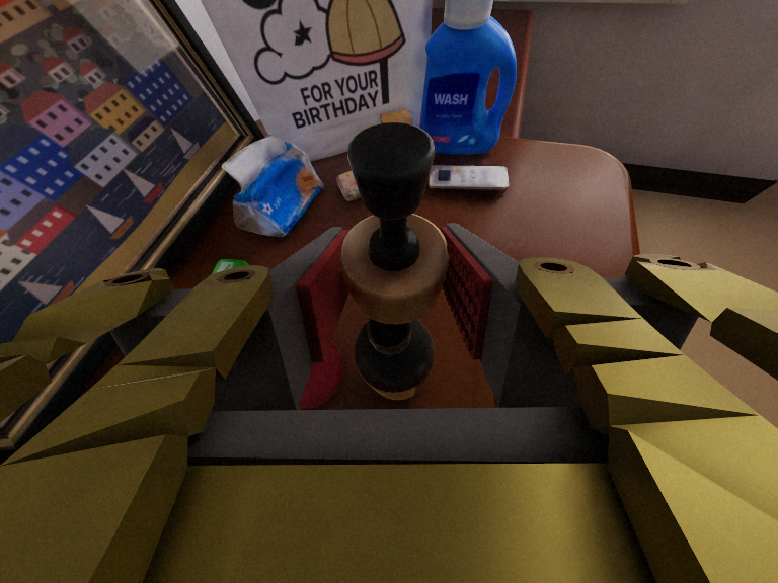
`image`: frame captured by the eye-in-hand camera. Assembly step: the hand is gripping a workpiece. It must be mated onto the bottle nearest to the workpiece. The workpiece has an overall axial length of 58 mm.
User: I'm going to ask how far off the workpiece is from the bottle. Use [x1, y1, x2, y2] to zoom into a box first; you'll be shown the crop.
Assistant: [260, 130, 580, 450]
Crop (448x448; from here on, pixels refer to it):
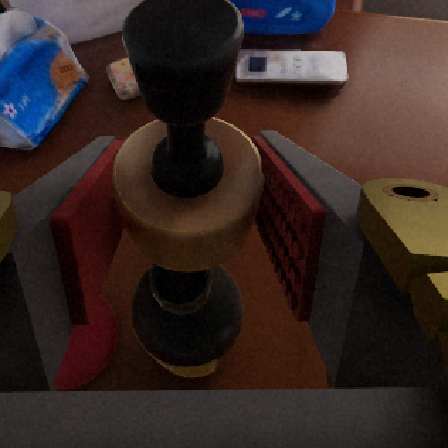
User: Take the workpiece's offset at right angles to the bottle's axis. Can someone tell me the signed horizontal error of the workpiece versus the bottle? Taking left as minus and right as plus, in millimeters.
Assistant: +7.0 mm
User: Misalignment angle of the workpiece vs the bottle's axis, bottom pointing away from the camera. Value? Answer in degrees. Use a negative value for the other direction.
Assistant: -2
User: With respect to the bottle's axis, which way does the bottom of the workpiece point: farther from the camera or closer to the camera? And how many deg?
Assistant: Closer, 2°
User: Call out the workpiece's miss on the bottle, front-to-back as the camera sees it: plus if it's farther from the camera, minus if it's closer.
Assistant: -9.0 mm
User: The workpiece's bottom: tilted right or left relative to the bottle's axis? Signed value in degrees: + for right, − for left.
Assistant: -2
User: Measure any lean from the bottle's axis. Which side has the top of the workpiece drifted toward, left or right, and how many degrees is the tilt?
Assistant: Right, 2°
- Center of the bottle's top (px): (179, 275)
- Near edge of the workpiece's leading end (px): (199, 273)
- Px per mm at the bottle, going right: 2.0
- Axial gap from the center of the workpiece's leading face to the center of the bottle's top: 79.6 mm
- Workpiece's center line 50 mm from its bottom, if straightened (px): (174, 75)
